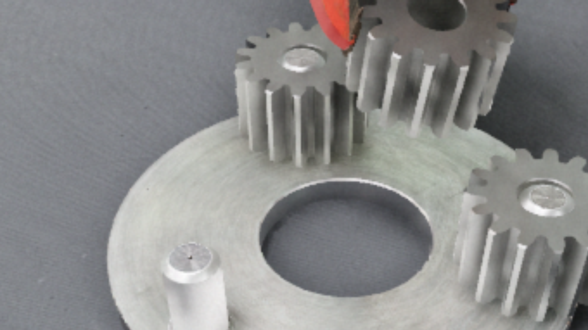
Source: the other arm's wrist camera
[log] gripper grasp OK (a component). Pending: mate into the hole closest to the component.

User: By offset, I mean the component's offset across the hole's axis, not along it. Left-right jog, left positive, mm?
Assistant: 18 mm
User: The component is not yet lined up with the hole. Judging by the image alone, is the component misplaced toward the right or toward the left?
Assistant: Toward the right
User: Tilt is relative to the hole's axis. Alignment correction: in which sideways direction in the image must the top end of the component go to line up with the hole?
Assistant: Left
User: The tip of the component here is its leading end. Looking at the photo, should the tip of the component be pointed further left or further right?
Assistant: It should be pointed further right.
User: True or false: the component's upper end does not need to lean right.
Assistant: true
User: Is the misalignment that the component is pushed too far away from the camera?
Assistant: Yes
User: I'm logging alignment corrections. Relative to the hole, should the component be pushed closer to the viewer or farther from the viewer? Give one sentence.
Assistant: It should be pushed closer to the viewer.
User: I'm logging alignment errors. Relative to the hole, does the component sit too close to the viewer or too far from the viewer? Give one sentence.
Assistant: It sits too far from the viewer.
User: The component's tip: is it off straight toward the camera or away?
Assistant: Away, by 11°.
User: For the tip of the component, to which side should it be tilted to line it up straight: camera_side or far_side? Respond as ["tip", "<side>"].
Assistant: ["tip", "camera_side"]
